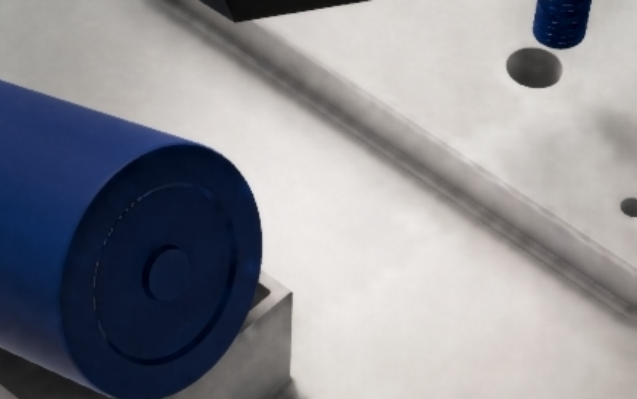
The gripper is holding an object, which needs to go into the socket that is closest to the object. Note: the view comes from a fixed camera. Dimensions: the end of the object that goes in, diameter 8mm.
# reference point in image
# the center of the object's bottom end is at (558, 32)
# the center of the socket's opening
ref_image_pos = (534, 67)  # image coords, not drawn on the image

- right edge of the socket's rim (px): (562, 71)
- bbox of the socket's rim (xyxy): [506, 47, 562, 87]
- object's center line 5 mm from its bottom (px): (563, 8)
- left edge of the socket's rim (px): (506, 62)
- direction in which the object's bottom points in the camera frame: [-0.09, 0.63, 0.77]
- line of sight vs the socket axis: 46.5°
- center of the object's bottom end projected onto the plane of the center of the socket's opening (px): (550, 81)

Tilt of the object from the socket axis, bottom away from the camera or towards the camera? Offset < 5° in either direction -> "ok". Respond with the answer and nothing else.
ok

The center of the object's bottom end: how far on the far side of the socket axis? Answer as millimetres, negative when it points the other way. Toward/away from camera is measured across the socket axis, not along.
-3
